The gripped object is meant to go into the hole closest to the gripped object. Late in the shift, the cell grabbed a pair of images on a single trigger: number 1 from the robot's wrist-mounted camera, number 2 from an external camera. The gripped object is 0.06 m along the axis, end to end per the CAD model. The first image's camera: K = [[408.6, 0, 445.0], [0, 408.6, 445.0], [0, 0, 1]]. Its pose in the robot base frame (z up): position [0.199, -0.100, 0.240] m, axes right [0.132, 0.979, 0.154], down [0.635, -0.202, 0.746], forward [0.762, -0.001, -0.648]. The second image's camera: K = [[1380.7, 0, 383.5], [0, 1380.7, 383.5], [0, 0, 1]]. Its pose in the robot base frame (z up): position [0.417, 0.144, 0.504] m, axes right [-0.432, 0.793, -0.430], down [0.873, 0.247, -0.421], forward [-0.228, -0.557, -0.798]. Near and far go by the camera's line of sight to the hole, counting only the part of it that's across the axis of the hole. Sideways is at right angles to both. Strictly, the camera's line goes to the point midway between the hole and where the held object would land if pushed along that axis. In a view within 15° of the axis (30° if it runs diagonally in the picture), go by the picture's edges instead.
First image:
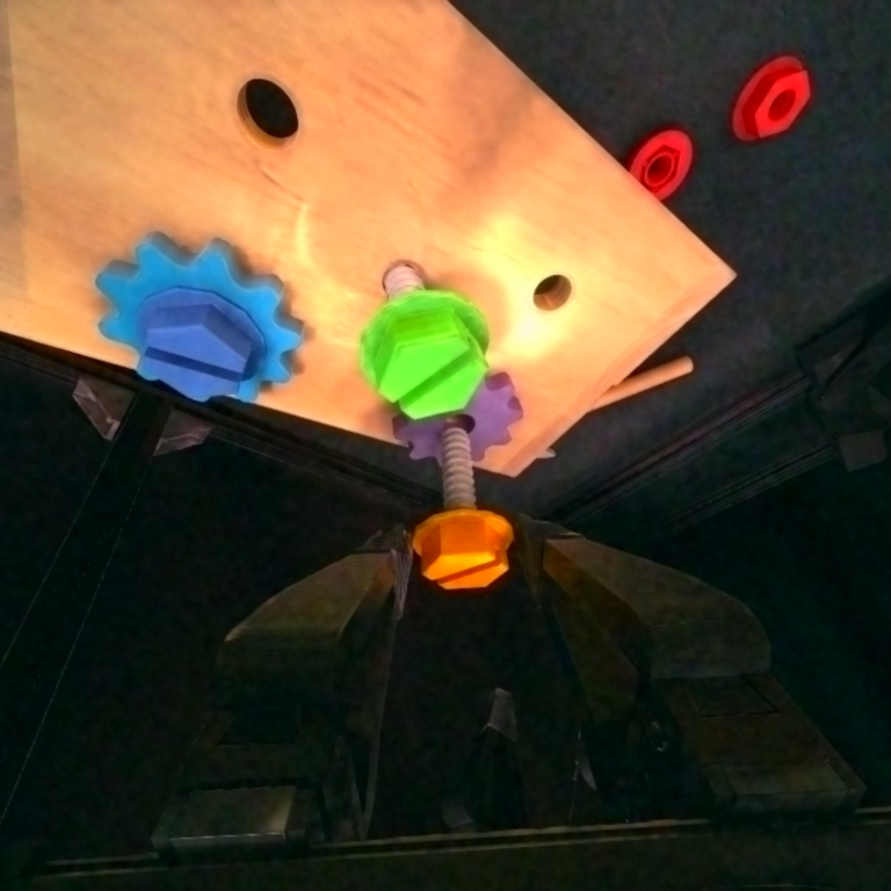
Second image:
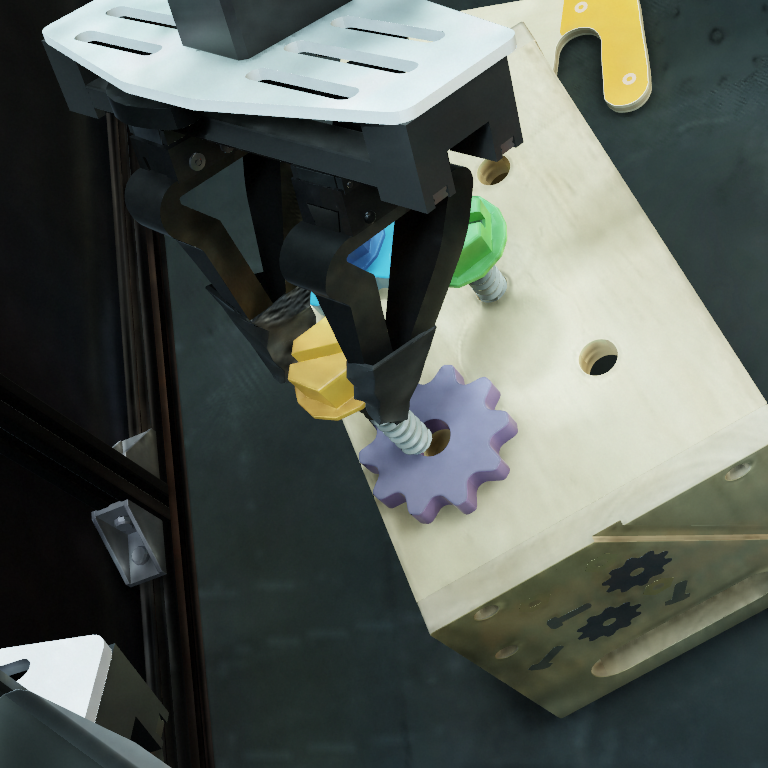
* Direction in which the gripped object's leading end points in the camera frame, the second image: [0.49, 0.49, 0.72]
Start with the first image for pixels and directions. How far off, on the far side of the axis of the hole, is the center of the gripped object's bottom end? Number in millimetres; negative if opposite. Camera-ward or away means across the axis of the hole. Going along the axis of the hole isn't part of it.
3
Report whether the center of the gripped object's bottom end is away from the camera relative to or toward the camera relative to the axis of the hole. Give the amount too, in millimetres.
Away, 3 mm
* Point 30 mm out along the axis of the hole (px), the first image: [473, 485]
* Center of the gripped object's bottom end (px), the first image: [453, 435]
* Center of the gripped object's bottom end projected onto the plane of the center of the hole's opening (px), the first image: [453, 432]
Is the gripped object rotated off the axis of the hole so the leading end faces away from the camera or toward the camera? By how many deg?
Away, 3 degrees
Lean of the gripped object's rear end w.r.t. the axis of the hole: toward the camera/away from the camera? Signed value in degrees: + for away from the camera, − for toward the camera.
-3
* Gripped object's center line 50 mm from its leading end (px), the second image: [339, 365]
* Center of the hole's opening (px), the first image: [459, 426]
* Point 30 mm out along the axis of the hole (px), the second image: [392, 399]
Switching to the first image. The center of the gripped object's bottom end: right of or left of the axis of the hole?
Left
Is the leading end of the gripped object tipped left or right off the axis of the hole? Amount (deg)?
Right, 6 degrees
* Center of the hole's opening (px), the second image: [431, 437]
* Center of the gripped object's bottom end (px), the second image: [418, 440]
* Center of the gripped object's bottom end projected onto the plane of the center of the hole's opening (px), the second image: [420, 443]
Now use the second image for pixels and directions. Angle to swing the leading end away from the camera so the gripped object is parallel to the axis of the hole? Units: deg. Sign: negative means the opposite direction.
7
